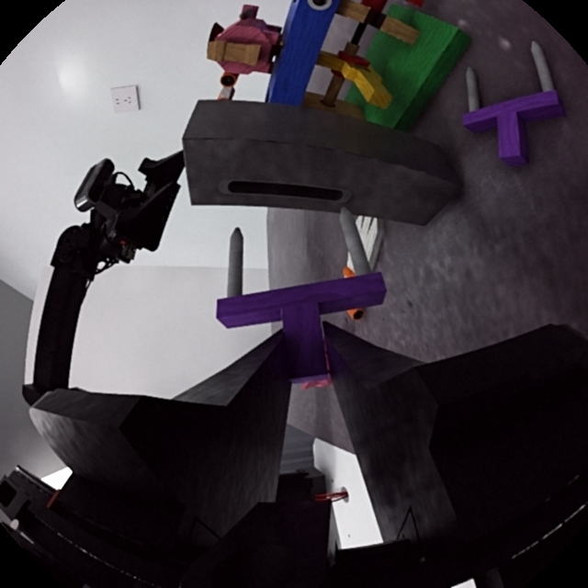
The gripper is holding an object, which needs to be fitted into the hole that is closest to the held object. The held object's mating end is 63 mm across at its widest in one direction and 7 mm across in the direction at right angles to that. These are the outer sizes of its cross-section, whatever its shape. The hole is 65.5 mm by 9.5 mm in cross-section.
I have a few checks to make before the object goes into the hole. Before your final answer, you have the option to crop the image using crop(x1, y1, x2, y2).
crop(130, 150, 410, 430)
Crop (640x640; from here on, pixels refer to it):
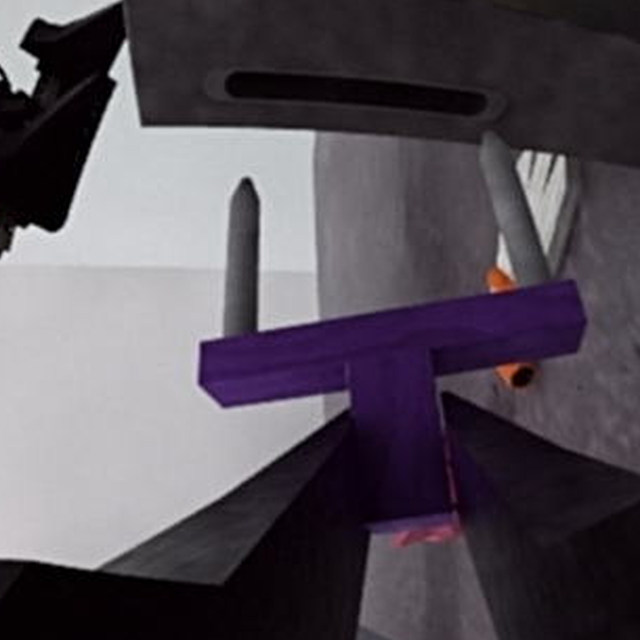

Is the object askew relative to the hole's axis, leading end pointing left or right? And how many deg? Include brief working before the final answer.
Leading end at (365, 155)
50 mm back along its center line: (390, 355)
If it were straight, that would be at (385, 370)
The difference has a component of 6.5 px right
At about 5.53 px/mm, that's 6.5 / 5.53 = 1.2 mm
Its rear end leans asin(1.2 / 50) = 1° that way, so its leading end points left
Answer: 1° left

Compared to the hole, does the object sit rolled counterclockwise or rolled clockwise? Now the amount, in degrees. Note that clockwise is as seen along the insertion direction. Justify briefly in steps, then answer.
Across its leading end, its midline runs from (239, 181) to (496, 133)
Matched to the hole, that would run from (231, 148) to (489, 166)
So it's rolled about 21° counterclockwise
Answer: 21° counterclockwise

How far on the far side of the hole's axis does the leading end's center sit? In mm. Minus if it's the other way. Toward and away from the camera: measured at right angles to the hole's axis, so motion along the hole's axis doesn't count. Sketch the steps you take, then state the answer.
Leading end at (365, 155), hole at (361, 92)
Gap along the axis ≈ 19.2 mm
Pushed straight in, it lands at (360, 94)
Its miss has a component of 2.0 px away from the camera
Scale that way ≈ 2.82 px/mm
Offset = 2.0 / 2.82 = 0.7 mm
Answer: 0.7

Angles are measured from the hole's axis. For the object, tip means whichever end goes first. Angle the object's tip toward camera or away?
toward

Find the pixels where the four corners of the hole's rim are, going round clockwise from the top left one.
(224, 70), (493, 94), (480, 118), (224, 98)

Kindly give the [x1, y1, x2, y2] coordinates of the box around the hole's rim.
[224, 70, 493, 118]

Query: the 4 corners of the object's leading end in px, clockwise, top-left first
(236, 176), (496, 128), (496, 139), (241, 186)

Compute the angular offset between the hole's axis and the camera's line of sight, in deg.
46

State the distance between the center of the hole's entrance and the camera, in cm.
14.5 cm
